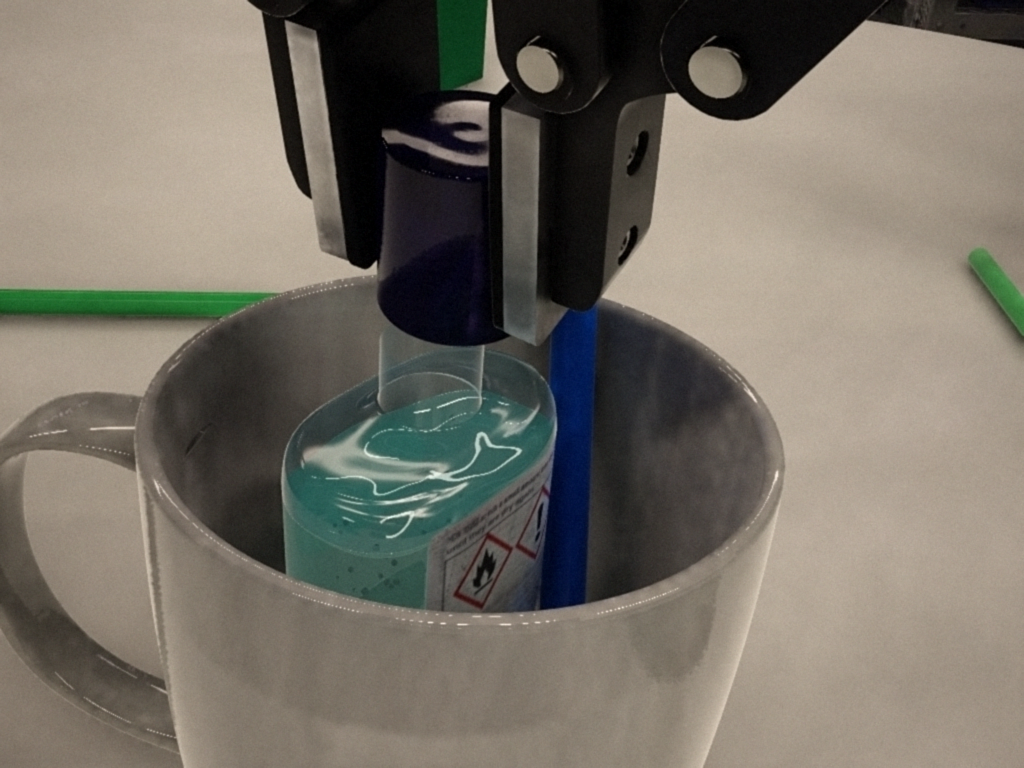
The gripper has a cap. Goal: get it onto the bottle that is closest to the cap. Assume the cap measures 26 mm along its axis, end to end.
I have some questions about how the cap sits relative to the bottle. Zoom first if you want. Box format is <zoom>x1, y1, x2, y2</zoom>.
<zoom>150, 0, 730, 580</zoom>
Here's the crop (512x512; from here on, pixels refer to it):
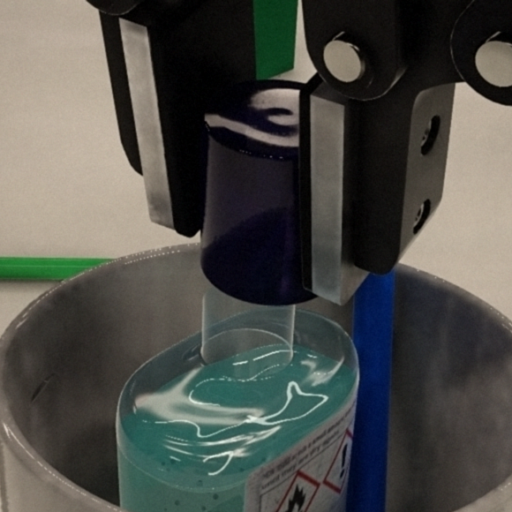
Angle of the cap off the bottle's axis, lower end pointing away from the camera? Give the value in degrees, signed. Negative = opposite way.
9
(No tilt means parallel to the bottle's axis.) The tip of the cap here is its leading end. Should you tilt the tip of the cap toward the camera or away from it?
toward
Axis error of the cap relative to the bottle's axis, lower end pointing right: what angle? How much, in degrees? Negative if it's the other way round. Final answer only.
0
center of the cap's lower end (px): (270, 262)
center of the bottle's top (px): (245, 351)
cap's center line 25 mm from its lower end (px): (280, 123)
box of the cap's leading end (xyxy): [200, 222, 340, 307]
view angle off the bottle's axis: 58°
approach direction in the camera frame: [-0.07, 0.85, 0.52]
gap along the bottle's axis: 17.3 mm
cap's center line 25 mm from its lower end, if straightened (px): (279, 111)
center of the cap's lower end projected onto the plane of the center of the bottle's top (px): (265, 354)
